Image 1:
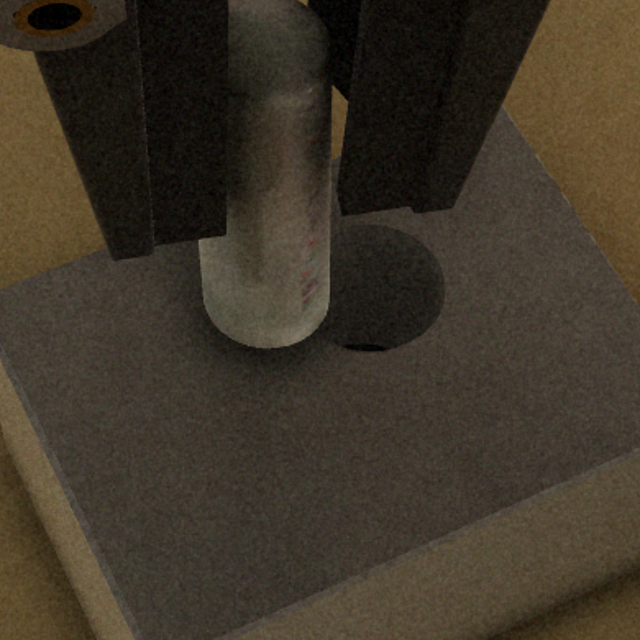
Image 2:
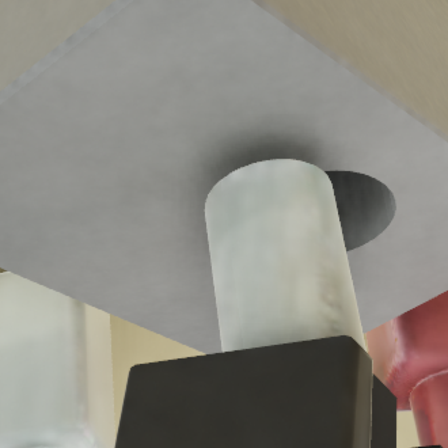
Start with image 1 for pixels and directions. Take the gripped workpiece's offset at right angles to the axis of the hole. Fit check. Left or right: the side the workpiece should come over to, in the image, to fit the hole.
Right
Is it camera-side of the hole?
Yes.
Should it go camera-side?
No.
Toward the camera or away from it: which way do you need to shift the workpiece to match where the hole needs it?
Away
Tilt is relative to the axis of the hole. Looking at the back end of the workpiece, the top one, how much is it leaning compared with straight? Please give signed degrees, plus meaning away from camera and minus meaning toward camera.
+1.6°
